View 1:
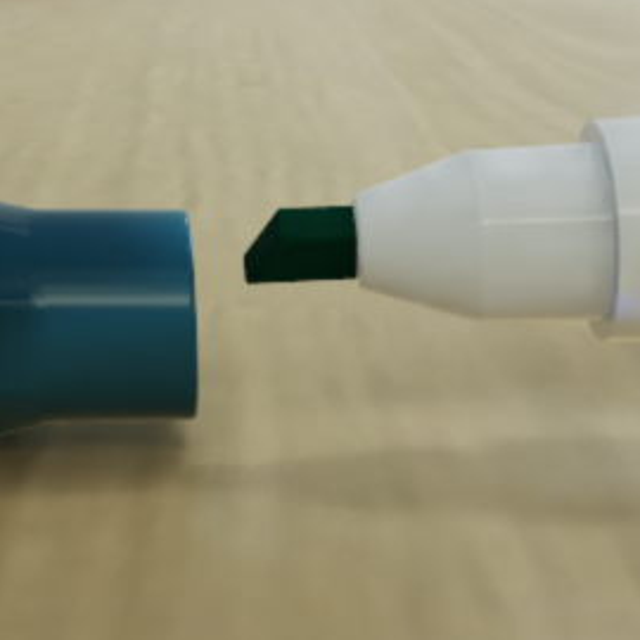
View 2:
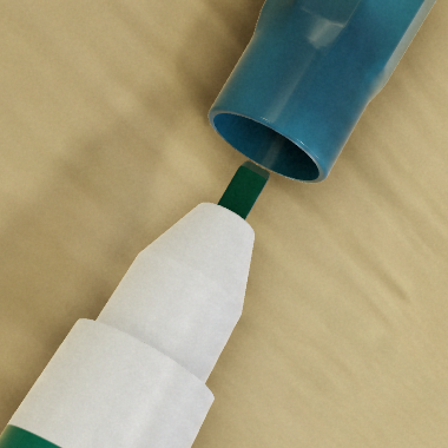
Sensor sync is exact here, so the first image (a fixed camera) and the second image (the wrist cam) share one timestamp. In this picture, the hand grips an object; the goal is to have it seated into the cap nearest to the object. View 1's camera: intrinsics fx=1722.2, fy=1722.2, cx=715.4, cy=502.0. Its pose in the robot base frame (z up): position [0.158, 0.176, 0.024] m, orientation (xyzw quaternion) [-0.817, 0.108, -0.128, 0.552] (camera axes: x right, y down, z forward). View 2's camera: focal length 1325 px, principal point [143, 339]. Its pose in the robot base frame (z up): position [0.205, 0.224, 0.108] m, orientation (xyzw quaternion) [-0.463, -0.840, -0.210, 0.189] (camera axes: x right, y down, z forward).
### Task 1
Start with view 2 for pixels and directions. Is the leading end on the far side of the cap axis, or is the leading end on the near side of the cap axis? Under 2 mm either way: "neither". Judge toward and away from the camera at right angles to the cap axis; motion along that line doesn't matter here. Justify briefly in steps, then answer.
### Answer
View 2: leading end at [261, 162], cap at [266, 147]
View 1: leading end at [243, 256], cap at [191, 315]
Let g be the gap along the axis, d the offset away from view 2's camera, and s the offset to the right in view 2
s ≈ 0.3 mm
In view 2 it looks 1.5 mm out along the axis: 0.95 g + 0.3 d = 1.5
In view 1 it looks -4.0 mm across the axis (down is positive): 0.66 d - 0.75 s = -4.0
Solving: g = 3.4 mm, d = -5.7 mm
So: Near side
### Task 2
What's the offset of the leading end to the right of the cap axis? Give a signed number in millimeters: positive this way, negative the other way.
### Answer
0.3
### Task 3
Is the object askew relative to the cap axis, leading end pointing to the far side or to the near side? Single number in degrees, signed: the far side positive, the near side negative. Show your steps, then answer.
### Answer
If it were straight, the object would be seen about 73° from end-on
It's seen about 69° from end-on
Its back end leans 73 - 69 = 4° to the near side, so its leading end points to the far side
So: 4
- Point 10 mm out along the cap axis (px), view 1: [336, 313]
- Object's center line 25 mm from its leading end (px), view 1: [600, 240]
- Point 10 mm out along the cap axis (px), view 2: [221, 225]
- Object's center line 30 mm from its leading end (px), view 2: [117, 409]
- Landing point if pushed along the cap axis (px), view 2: [276, 134]
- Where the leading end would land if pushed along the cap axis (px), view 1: [191, 256]
